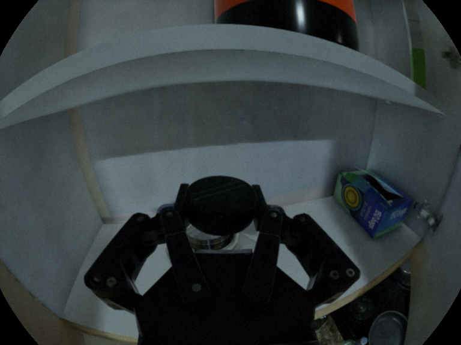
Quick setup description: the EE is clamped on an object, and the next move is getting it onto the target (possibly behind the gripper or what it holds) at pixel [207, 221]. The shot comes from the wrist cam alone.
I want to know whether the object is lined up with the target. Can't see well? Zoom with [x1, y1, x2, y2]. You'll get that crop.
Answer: [150, 130, 320, 300]
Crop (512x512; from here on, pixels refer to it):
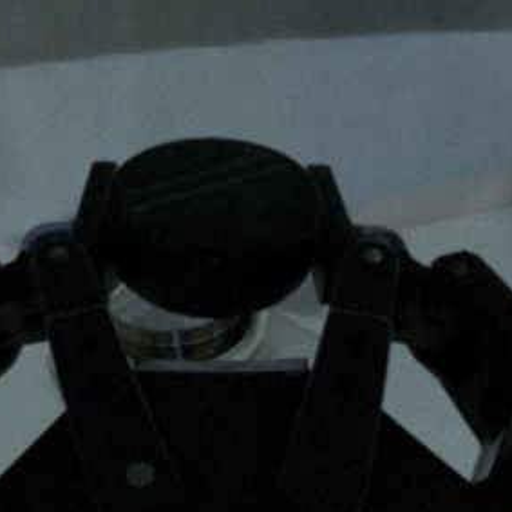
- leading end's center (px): (212,245)
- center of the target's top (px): (172,275)
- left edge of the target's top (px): (91,282)
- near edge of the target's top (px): (176,334)
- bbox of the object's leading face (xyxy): [111, 189, 312, 320]
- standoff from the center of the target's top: 14.5 mm
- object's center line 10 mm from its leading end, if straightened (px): (209,215)
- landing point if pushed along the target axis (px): (215,285)
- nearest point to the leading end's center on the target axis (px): (166,236)
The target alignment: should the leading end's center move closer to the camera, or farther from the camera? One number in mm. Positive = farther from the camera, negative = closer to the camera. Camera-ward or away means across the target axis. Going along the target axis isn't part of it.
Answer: 6.5
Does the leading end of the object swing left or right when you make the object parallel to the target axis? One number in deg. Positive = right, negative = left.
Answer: 4
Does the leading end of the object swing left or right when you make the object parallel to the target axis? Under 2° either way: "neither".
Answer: right
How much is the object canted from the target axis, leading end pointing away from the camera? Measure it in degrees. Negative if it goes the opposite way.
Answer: 3
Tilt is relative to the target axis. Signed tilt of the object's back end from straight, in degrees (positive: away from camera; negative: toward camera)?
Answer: -3°
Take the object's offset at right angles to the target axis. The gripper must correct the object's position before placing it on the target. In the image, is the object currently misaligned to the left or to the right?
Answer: To the right
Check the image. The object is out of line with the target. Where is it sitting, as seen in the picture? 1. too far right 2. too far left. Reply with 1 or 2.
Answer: 1
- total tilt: 6°
